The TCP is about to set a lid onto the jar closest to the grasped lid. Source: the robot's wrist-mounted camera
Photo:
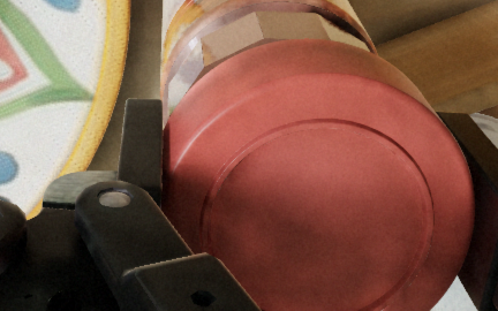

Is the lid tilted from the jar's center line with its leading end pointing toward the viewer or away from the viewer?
Away
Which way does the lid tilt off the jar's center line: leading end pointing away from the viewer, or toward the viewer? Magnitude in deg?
Away, 6°
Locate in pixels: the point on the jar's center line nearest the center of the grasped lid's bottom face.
(293, 177)
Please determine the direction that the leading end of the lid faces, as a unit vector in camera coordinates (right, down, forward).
[0.00, -0.30, 0.95]
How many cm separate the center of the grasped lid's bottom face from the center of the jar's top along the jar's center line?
1.2 cm
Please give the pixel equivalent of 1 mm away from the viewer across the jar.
4.2
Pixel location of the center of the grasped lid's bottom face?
(298, 179)
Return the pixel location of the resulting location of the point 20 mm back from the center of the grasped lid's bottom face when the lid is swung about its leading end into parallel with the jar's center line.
(316, 239)
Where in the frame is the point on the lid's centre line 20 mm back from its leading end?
(317, 228)
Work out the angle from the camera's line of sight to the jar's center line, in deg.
30°
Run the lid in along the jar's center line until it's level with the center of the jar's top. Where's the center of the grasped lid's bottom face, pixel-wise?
(289, 150)
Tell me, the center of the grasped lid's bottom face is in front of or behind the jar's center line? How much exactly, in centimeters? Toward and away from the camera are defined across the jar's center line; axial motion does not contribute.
Behind, 0.1 cm
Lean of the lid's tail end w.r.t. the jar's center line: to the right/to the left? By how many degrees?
Right, 2°
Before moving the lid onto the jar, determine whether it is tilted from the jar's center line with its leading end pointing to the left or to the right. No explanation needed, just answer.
Left
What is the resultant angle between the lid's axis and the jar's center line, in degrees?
6°
